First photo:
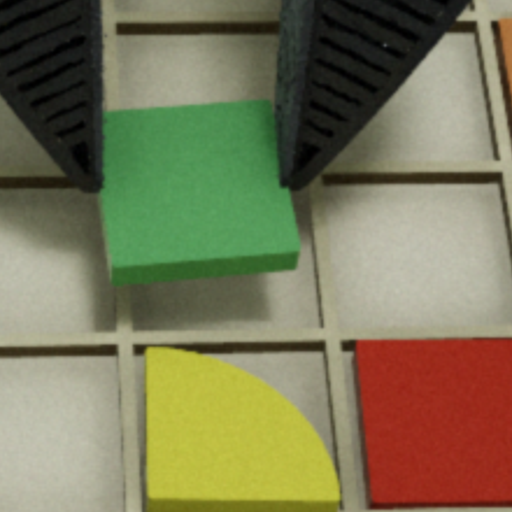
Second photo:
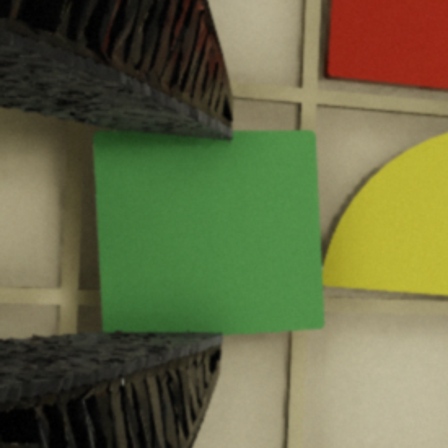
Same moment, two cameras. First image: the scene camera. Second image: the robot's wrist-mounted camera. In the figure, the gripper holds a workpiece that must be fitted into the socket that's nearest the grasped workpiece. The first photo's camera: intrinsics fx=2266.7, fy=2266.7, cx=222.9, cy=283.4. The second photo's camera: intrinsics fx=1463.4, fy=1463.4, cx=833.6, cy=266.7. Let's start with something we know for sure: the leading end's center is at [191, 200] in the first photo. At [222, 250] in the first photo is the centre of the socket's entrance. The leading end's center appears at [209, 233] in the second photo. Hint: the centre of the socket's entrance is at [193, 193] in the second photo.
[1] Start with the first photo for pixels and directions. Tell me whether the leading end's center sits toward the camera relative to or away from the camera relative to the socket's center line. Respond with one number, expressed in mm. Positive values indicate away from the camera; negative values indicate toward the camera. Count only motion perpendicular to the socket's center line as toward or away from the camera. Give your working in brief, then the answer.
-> Leading end at [191, 200], socket at [222, 250]
Gap along the axis ≈ 14.9 mm
Pushed straight in, it lands at [184, 258]
Its miss has a component of 12.7 px toward the camera
Scale that way ≈ 5.6 px/mm
Offset = 12.7 / 5.6 = 2.3 mm
Final answer: -2.3
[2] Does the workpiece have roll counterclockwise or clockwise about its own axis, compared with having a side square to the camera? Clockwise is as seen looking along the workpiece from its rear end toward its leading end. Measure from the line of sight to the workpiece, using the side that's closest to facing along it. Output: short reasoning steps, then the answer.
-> Across its leading end, its midline runs from [99, 207] to [282, 192]
Square to the camera, that would run from [99, 188] to [283, 212]
So it's rolled about 15° counterclockwise
Final answer: Counterclockwise
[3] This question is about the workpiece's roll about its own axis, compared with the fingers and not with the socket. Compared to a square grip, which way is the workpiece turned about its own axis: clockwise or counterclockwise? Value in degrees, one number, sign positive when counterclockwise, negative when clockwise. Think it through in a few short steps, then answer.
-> Across its leading end, its midline runs from [99, 207] to [282, 192]
Square in the fingers, that would run from [98, 200] to [283, 199]
So it's rolled about 5° counterclockwise
Final answer: 5
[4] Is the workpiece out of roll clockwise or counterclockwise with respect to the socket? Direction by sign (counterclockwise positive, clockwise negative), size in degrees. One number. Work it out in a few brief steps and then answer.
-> Across its leading end, its midline runs from [99, 207] to [282, 192]
Matched to the socket, that would run from [98, 200] to [283, 199]
So it's rolled about 5° counterclockwise
Final answer: 5
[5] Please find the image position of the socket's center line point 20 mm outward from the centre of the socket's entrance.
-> [233, 171]
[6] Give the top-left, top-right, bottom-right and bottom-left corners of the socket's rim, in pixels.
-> [122, 174], [308, 173], [325, 329], [131, 332]
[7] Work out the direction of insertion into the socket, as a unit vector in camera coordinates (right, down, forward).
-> [-0.08, 0.54, 0.84]
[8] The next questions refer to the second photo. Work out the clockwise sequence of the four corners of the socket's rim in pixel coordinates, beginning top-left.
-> [86, 82], [303, 101], [294, 297], [76, 290]
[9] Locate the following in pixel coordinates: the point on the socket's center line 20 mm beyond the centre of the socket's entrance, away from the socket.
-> [203, 187]
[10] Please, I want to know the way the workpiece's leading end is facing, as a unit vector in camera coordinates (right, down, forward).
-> [-0.47, -0.01, 0.88]
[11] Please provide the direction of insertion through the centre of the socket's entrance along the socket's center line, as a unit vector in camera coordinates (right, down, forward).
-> [-0.46, -0.01, 0.89]
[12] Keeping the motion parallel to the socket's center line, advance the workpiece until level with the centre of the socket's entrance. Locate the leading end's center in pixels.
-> [201, 234]
